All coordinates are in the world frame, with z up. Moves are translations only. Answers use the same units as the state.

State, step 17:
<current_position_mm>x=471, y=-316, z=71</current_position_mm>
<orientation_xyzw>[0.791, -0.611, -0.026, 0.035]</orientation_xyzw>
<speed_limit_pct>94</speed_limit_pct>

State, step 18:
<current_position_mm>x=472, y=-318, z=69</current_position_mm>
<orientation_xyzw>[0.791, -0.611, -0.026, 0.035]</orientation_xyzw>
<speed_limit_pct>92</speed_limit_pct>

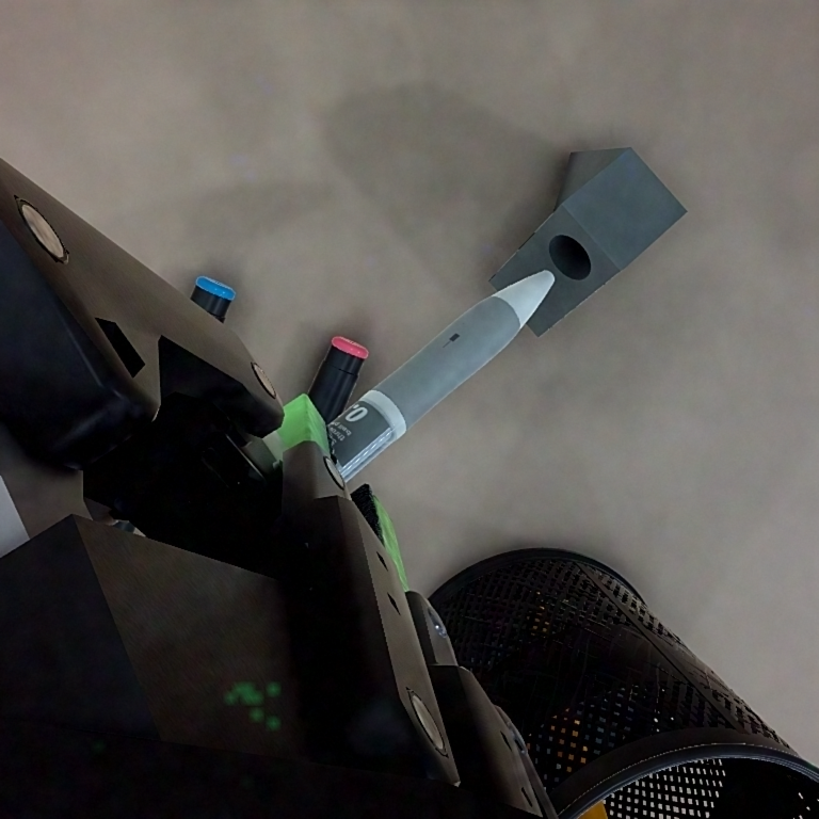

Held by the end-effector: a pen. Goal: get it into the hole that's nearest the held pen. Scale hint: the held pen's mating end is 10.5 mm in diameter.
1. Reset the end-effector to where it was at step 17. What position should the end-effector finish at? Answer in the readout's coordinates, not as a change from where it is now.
x=471, y=-316, z=71
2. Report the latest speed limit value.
92%
